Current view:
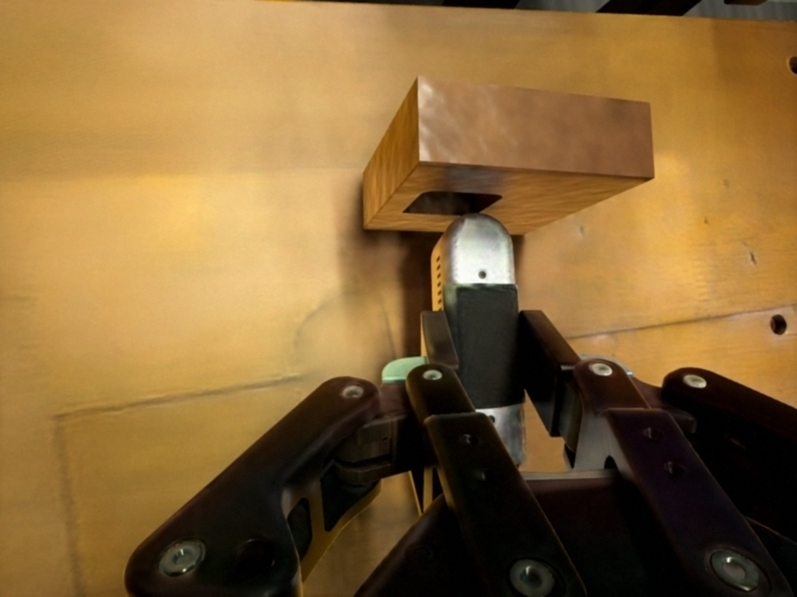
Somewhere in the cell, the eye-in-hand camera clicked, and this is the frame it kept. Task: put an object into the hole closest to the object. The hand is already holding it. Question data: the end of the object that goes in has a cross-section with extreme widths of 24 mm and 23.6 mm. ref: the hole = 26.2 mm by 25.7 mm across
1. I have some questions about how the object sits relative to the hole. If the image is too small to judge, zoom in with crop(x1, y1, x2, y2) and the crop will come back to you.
crop(310, 120, 610, 420)
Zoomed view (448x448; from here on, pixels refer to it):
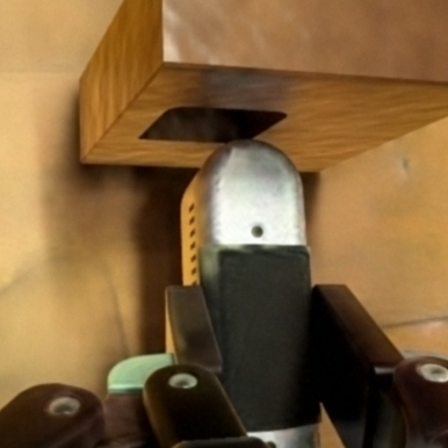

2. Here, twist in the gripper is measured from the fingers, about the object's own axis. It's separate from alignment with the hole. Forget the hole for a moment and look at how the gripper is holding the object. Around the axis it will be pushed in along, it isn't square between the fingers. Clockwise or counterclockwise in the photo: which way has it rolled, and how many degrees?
clockwise, 5.2 degrees

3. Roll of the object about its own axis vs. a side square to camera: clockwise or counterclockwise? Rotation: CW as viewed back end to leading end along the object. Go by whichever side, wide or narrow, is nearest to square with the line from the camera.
clockwise

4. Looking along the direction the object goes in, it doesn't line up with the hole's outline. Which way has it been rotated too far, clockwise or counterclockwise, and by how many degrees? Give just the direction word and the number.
counterclockwise 7.6

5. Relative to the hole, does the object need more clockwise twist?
Yes.

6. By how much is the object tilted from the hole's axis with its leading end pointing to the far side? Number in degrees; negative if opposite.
5.2

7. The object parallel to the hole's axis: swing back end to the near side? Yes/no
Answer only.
no

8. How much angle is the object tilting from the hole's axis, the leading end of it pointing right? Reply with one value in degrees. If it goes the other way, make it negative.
-1.2

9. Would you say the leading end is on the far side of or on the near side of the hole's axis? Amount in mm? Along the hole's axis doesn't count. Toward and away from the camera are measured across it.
far side, 16 mm

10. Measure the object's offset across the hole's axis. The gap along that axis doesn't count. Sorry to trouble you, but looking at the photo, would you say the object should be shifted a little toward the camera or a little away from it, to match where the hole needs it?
toward
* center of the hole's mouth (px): (210, 126)
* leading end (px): (237, 152)
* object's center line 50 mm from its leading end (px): (249, 371)
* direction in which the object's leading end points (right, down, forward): [-0.03, -0.98, 0.18]
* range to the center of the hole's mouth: 16.5 cm
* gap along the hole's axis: 2 mm
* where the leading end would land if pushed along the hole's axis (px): (237, 143)
